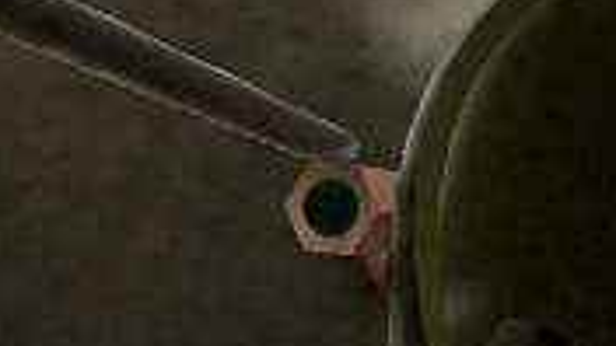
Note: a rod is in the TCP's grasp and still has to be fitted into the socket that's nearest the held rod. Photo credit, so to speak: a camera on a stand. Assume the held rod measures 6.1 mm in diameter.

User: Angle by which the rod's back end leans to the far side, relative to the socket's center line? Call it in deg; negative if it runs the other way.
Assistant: 8

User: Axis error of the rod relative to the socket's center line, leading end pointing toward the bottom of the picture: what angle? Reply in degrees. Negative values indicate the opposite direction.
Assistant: 8

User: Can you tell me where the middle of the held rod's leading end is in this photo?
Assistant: (344, 152)

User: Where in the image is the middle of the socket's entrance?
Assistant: (330, 208)

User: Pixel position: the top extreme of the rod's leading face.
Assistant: (348, 133)

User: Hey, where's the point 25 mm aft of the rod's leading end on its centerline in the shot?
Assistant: (234, 104)

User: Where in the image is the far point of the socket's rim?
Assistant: (304, 204)

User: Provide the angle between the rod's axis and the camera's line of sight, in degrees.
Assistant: 36

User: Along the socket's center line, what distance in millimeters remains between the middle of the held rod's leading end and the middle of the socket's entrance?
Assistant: 2 mm

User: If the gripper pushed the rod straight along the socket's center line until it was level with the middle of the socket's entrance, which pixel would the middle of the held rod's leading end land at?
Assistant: (349, 153)

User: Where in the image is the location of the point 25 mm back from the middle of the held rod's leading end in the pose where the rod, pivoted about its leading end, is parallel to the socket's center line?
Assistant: (254, 133)

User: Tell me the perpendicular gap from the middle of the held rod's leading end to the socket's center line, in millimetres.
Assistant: 9
